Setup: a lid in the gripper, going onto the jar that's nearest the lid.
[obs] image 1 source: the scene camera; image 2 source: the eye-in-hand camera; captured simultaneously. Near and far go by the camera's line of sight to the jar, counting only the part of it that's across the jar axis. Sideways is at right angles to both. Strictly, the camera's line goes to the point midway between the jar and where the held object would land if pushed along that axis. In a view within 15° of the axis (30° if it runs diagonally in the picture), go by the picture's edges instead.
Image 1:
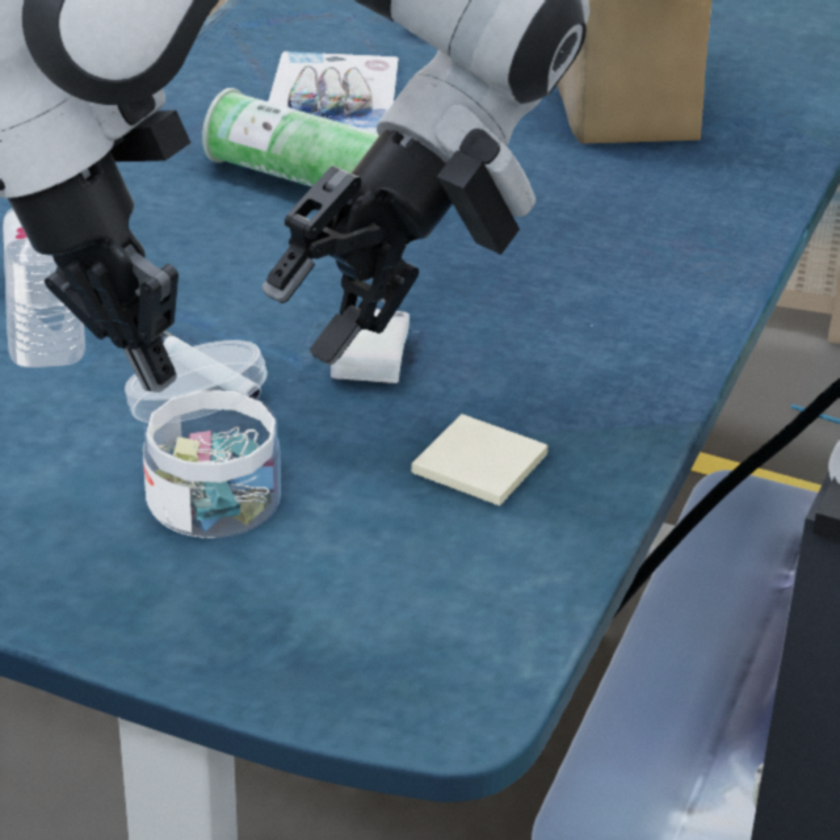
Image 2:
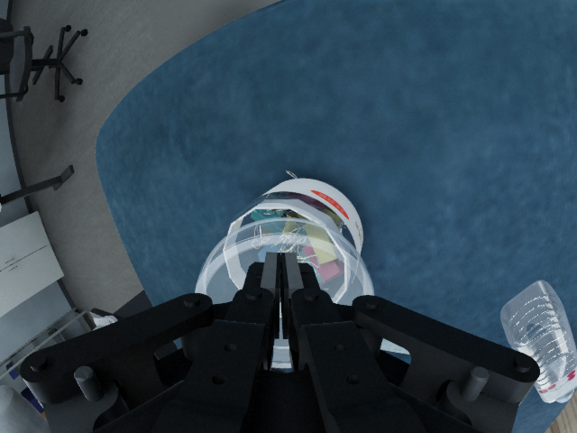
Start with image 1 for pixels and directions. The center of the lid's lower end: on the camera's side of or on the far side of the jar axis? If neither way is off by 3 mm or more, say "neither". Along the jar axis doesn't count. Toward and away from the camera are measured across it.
Far side
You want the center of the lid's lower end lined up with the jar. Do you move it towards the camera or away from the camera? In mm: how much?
Towards, 9.4 mm
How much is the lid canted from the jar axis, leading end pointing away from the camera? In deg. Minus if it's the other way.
-15
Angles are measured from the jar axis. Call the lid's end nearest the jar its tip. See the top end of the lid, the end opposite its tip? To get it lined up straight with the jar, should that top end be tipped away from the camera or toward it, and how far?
Toward the camera, 15 degrees.
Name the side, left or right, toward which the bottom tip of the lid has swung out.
right
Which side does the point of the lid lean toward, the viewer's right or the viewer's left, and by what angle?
The viewer's right, 14°
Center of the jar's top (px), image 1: (210, 426)
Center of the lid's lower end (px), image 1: (199, 392)
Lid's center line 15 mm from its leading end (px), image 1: (193, 373)
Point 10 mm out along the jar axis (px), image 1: (210, 415)
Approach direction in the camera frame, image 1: [-0.02, 0.81, 0.58]
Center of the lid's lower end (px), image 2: (284, 294)
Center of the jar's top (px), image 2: (280, 269)
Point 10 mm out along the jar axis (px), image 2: (275, 277)
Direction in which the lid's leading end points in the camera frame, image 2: [-0.01, -0.36, 0.93]
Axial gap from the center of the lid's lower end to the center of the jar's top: 23.6 mm
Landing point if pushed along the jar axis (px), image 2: (296, 274)
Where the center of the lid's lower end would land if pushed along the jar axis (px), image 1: (200, 419)
